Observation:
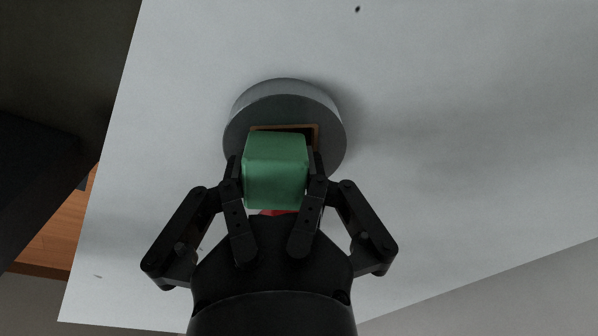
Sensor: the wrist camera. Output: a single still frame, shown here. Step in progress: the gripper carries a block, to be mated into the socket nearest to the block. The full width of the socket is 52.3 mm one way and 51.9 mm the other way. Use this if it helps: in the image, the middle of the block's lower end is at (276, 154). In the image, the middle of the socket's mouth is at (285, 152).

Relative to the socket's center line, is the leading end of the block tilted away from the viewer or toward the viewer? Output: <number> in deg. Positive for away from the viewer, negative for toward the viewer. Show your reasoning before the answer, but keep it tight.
If it were straight, the block would be seen about 40° from end-on
It's seen about 31° from end-on
Its tail end leans 40 - 31 = 9° toward the viewer, so its leading end points away from the viewer
Answer: 9
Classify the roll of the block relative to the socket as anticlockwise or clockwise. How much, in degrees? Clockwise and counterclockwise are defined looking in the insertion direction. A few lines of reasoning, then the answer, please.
Across its leading end, its midline runs from (250, 153) to (301, 155)
Matched to the socket, that would run from (250, 155) to (301, 153)
So it's rolled about 6° clockwise
Answer: clockwise, 6°
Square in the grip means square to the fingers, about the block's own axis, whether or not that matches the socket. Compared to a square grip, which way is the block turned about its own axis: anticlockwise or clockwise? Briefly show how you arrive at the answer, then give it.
Across its leading end, its midline runs from (250, 153) to (301, 155)
Square in the fingers, that would run from (250, 155) to (301, 153)
So it's rolled about 6° clockwise
Answer: clockwise
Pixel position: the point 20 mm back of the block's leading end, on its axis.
(275, 166)
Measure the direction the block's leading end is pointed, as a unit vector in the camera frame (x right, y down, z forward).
[-0.05, -0.57, 0.82]
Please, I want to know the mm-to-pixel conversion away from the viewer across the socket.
0.8
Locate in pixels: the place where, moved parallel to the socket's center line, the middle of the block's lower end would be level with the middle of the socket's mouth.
(276, 152)
